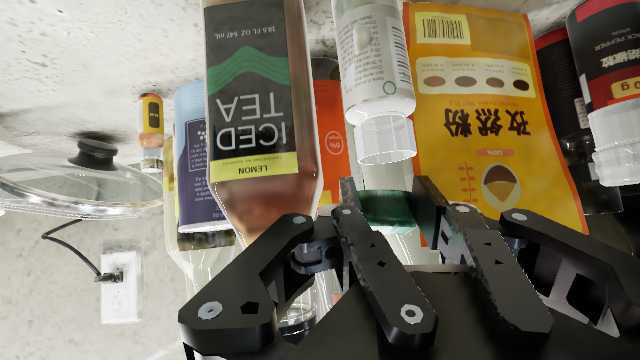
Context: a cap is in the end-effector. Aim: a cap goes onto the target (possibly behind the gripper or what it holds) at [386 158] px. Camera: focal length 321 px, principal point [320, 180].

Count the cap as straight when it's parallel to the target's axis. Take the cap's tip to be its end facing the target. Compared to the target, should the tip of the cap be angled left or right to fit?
Left.
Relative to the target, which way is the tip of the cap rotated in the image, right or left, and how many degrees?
Right, 6.7 degrees
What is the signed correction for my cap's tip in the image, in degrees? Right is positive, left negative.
-6.7°
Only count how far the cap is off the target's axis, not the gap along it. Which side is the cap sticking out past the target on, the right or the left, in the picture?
left
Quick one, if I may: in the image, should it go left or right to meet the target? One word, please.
right
